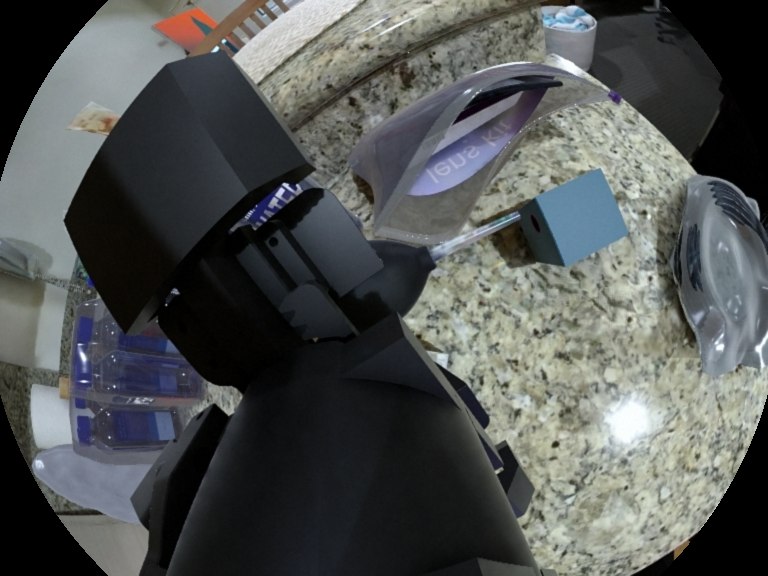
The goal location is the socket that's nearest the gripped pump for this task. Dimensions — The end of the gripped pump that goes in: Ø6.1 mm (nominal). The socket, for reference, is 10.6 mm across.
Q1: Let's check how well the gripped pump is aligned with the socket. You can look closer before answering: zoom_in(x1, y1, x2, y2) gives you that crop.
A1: zoom_in(460, 160, 560, 260)
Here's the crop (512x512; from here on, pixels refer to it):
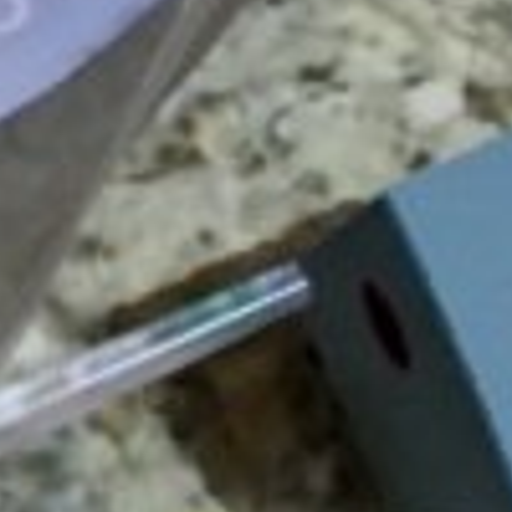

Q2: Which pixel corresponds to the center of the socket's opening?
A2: (386, 326)

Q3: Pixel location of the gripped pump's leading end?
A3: (309, 278)

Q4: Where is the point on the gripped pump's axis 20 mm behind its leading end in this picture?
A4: (148, 355)

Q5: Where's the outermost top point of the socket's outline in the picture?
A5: (365, 281)

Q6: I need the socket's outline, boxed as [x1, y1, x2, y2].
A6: [362, 281, 409, 371]

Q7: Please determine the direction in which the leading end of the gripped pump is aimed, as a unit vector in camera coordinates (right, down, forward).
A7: [0.86, -0.41, -0.30]

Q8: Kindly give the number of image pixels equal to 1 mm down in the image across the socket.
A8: 9.2

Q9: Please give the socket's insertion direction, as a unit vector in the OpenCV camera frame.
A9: [0.86, -0.40, -0.32]

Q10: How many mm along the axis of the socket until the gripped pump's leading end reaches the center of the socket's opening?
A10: 6.8 mm

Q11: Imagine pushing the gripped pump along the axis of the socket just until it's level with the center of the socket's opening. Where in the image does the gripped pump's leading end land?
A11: (362, 254)

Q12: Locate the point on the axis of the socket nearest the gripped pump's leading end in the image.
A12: (334, 350)

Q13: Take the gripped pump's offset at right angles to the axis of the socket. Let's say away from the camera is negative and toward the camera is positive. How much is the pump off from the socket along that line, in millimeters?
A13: +3.8 mm

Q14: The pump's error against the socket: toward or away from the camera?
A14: Toward
